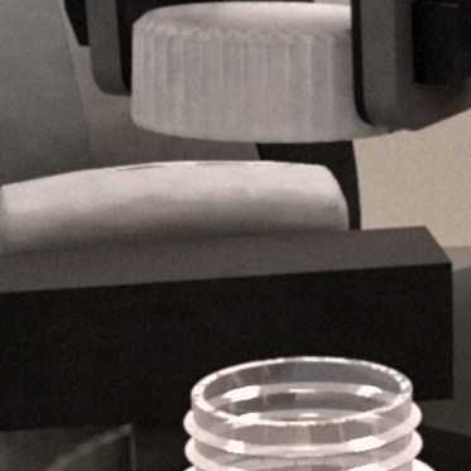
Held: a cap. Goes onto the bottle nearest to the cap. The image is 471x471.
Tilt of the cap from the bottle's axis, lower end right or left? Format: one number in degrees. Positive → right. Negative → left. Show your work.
Lower end at [270, 122]
10 mm back along its center line: [271, 46]
If it were straight, that would be at [268, 48]
The difference has a component of 3.4 px right
At about 7.6 px/mm, that's 3.4 / 7.6 = 0.4 mm
Its rear end leans asin(0.4 / 10) = 2° that way, so its lower end points left
So: -2
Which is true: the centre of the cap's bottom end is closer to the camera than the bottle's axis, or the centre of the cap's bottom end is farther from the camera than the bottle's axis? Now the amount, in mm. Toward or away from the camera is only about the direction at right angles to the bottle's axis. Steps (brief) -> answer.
Lower end at [270, 122], bottle at [301, 390]
Gap along the axis ≈ 38.8 mm
Pushed straight on, it lands at [280, 401]
Its miss has a component of 10.3 px closer to the camera
Scale that way ≈ 2.27 px/mm
Offset = 10.3 / 2.27 = 4.5 mm
So: closer, 4.5 mm
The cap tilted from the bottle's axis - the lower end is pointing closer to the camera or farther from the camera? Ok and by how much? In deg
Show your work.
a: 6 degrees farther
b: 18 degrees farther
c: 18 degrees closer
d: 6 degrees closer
Lower end at [270, 122]
10 mm back along its center line: [271, 46]
If it were straight, that would be at [268, 48]
The difference has a component of 1.7 px farther from the camera
At about 1.69 px/mm, that's 1.7 / 1.69 = 1.0 mm
Its rear end leans asin(1.0 / 10) = 6° that way, so its lower end points closer to the camera
So: d
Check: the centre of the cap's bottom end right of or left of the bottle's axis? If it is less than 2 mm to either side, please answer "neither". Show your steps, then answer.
Lower end at [270, 122], bottle at [301, 390]
Gap along the axis ≈ 38.8 mm
Pushed straight on, it lands at [280, 401]
Its miss has a component of 21.5 px left
Scale that way ≈ 7.31 px/mm
Offset = 21.5 / 7.31 = 2.9 mm
So: left
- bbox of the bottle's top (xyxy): [191, 357, 411, 425]
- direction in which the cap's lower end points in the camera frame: [-0.02, 0.96, 0.26]
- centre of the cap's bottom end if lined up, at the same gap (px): [292, 113]
